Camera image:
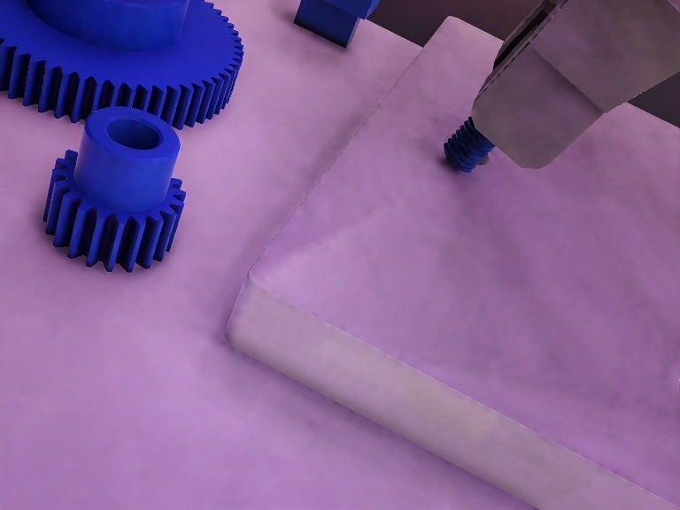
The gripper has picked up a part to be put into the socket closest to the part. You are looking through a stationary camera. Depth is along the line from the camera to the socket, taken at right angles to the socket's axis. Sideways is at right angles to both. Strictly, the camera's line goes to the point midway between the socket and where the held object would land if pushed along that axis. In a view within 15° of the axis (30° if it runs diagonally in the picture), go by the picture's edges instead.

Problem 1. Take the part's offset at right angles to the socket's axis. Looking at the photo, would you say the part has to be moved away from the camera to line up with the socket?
Yes

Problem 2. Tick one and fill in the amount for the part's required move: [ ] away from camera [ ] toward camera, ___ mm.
Away from camera, 8.5 mm

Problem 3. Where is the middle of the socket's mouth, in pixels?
(470, 152)

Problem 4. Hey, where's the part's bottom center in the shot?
(456, 158)

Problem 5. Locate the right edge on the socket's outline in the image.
(488, 161)

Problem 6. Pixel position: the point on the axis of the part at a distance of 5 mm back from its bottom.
(472, 142)

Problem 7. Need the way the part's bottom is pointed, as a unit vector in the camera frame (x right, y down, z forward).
[-0.58, 0.61, 0.54]

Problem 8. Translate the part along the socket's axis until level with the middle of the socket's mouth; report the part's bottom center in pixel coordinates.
(454, 163)

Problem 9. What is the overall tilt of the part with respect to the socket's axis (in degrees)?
16
